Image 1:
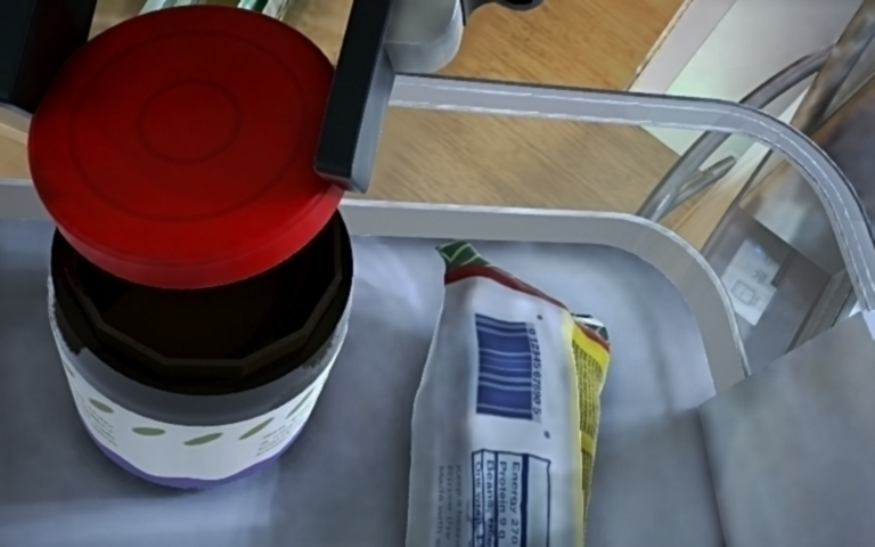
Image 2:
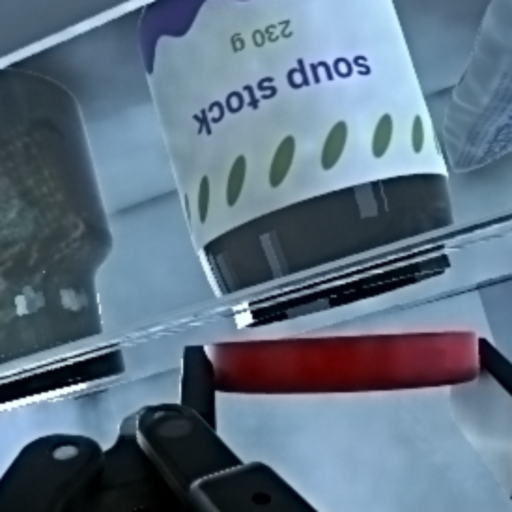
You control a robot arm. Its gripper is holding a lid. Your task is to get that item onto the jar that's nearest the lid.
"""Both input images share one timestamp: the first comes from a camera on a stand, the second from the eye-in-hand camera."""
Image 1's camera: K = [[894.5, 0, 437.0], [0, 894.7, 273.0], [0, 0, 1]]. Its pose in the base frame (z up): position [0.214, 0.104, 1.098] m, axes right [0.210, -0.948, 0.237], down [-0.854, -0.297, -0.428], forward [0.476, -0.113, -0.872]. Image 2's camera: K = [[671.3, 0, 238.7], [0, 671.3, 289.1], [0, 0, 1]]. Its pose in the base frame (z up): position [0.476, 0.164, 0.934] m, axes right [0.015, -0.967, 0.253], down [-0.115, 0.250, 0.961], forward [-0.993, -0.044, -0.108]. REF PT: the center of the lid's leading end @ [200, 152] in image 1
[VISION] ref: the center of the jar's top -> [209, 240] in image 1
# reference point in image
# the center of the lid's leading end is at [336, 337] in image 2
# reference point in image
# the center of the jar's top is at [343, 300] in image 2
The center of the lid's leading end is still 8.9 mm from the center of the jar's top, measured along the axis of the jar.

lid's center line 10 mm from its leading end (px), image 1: [190, 123]
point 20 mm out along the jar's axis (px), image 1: [210, 192]
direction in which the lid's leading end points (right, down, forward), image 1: [-0.03, 0.45, 0.89]
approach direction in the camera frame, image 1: [-0.24, 0.43, 0.87]
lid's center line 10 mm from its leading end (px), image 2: [339, 379]
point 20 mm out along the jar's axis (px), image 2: [364, 374]
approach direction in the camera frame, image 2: [-0.25, -0.96, 0.11]
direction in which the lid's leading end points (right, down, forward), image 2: [-0.05, -1.00, 0.08]
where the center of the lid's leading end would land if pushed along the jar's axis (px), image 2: [326, 301]
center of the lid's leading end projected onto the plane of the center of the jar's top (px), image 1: [200, 174]

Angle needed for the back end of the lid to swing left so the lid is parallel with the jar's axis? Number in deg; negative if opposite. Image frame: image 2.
-12

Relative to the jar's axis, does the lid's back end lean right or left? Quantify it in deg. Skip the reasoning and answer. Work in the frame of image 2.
left, 12 degrees

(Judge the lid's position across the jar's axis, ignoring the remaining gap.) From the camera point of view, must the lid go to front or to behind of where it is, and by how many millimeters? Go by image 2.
To behind, 15.6 mm

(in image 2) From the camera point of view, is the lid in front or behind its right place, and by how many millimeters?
In front, 15.6 mm

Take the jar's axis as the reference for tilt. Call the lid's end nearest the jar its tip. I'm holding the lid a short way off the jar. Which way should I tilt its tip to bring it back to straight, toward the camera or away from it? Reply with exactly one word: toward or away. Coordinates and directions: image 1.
away

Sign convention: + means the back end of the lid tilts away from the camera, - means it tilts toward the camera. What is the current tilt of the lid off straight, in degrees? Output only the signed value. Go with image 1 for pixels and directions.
+2
